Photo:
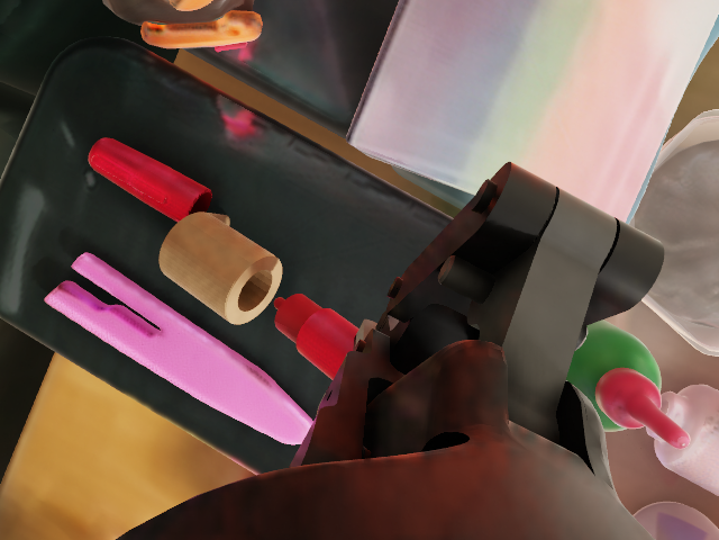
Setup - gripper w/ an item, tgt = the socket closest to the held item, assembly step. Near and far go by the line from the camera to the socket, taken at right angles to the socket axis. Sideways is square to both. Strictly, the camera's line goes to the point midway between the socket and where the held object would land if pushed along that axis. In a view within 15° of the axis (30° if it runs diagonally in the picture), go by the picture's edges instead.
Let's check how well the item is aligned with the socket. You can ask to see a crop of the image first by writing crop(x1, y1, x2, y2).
crop(190, 200, 370, 380)
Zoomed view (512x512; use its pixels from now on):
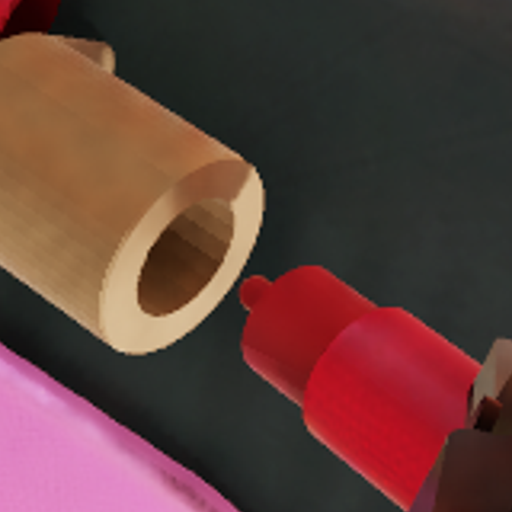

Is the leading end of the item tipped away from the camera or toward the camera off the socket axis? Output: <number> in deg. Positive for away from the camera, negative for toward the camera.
11

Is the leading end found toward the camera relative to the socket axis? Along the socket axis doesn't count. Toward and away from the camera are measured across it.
yes

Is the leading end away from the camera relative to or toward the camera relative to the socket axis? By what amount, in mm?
toward, 4 mm
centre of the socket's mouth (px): (187, 257)
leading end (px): (245, 285)
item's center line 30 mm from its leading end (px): (403, 407)
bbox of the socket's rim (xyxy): [136, 197, 234, 316]
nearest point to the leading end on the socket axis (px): (251, 301)
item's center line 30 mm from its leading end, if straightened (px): (427, 409)
